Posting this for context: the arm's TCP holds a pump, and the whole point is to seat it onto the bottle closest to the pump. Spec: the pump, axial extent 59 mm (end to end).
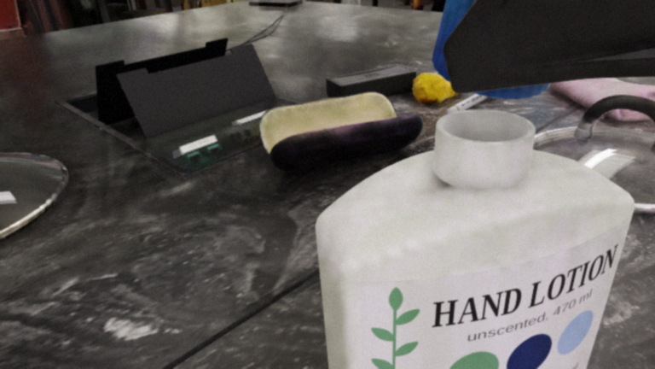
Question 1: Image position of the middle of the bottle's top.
(484, 124)

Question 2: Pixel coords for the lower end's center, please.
(489, 70)

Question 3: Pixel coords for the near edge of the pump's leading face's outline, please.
(484, 97)

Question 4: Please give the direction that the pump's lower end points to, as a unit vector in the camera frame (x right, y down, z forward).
[-0.07, 0.76, 0.65]

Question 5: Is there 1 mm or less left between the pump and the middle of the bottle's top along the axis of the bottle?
No

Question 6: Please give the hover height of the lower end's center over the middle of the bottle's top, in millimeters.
15.7 mm

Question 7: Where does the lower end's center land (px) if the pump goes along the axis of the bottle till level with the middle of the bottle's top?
(483, 127)

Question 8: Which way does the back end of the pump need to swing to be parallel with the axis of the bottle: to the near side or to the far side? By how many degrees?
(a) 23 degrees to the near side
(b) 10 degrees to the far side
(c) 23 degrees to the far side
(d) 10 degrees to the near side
b

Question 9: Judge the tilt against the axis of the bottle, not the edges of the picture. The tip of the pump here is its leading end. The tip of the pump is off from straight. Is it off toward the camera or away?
away

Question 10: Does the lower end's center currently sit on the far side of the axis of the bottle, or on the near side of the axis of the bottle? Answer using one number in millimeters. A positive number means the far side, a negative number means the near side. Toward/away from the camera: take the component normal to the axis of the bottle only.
-1.8

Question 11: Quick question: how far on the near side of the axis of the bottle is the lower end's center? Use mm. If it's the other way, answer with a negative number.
1.8
